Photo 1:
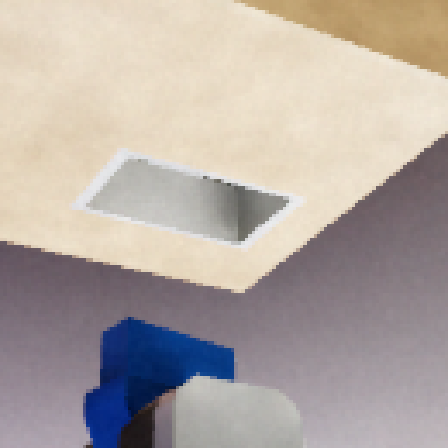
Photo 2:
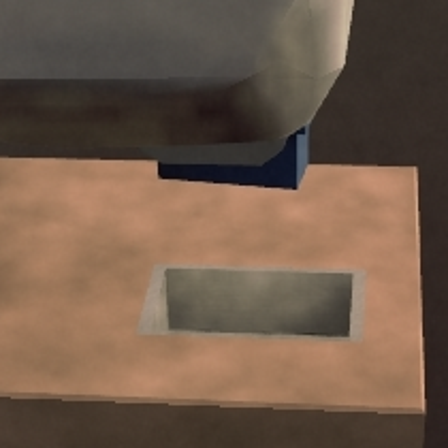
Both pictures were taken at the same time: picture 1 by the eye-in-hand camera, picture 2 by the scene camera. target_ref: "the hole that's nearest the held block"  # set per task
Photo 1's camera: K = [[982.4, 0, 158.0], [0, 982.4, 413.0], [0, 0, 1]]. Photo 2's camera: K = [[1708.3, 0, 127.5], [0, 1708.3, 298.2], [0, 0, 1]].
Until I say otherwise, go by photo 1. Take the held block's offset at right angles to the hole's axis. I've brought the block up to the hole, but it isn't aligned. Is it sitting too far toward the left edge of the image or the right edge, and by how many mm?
The left edge, 3 mm
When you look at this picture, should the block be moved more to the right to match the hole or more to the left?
right
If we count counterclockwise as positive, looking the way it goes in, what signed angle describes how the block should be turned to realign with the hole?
9°
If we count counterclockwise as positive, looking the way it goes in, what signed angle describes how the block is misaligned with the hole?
-9°
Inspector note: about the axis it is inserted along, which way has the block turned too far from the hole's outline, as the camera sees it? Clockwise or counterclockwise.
clockwise
